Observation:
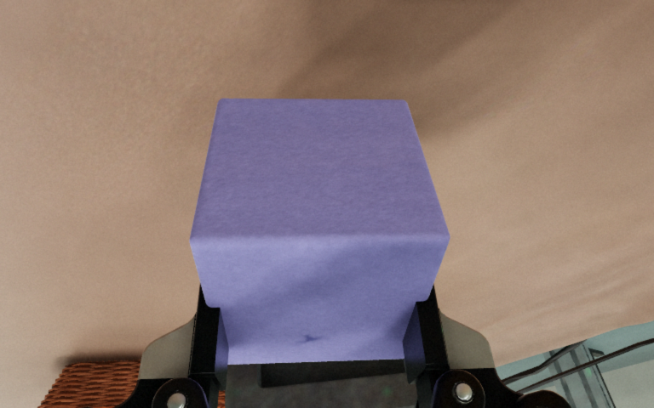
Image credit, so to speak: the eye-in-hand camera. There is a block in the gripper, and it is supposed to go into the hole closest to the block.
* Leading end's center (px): (312,287)
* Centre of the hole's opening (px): (329,305)
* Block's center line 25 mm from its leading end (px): (314,243)
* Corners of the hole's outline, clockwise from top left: (254,247), (388,237), (417,371), (257,388)
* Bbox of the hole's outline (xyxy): [254, 237, 417, 388]
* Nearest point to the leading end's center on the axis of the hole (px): (332,280)
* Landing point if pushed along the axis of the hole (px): (311,310)
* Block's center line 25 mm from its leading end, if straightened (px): (313,255)

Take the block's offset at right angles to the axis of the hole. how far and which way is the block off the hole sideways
7.2 mm left

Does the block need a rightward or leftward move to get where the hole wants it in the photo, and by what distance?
Rightward, 7.2 mm

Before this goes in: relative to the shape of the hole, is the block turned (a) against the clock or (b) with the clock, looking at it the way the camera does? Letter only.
b

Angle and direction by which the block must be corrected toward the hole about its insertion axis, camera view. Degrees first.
3.6° counterclockwise

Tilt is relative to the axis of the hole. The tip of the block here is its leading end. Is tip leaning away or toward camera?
toward

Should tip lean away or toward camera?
away

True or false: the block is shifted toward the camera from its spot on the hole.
True

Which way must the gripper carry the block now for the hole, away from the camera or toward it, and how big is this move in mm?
Away from the camera, 3.2 mm.

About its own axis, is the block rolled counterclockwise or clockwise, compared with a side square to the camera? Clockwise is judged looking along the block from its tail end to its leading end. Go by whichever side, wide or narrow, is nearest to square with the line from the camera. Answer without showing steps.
Counterclockwise
